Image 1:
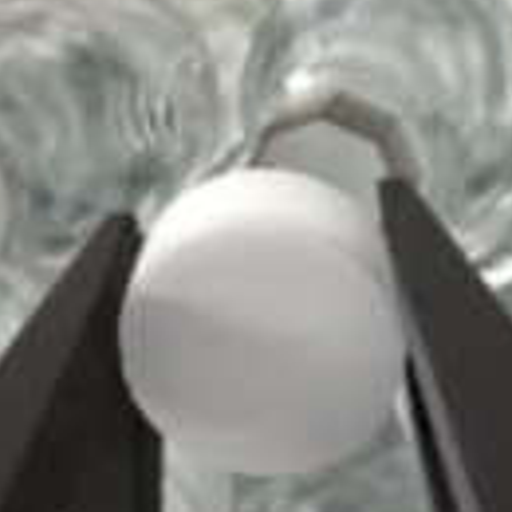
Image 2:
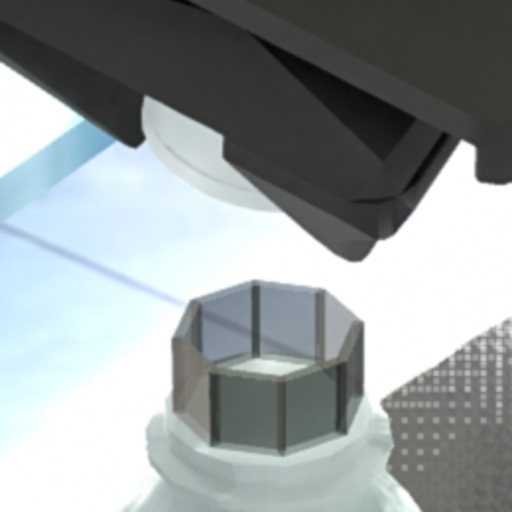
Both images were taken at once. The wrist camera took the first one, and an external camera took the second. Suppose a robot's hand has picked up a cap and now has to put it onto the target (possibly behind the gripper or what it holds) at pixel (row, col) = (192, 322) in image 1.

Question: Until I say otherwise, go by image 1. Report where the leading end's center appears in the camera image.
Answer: (266, 289)
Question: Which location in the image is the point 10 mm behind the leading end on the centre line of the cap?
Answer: (261, 334)
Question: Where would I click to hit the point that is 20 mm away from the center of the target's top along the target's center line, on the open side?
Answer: (283, 248)
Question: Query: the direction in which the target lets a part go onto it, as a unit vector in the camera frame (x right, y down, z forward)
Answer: [0.35, -0.24, 0.90]
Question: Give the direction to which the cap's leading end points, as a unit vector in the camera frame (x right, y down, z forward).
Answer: [0.13, -0.27, 0.95]
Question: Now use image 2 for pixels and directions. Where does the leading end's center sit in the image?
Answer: (261, 135)
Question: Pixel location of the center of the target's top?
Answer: (268, 329)
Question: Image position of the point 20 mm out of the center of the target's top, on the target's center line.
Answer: (268, 185)
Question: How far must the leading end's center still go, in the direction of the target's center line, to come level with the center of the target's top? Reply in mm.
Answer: 27.7 mm
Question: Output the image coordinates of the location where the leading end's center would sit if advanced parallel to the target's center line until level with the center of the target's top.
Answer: (261, 336)
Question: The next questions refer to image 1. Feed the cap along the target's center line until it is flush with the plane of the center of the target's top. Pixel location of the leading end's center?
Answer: (324, 204)
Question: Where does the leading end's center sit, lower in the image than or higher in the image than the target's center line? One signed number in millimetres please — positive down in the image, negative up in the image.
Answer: 1.6
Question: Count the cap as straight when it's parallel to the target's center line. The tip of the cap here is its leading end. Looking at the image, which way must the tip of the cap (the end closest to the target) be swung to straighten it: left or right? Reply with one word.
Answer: right
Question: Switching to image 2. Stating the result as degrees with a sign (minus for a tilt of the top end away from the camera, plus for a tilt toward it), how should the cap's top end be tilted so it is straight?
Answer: -9.1°
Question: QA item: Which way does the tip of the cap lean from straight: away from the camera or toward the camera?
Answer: The tip leans 9.1° away from the camera.
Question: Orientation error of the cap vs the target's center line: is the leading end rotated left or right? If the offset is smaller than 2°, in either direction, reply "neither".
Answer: left
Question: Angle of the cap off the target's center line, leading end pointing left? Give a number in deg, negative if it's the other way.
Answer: 9.5
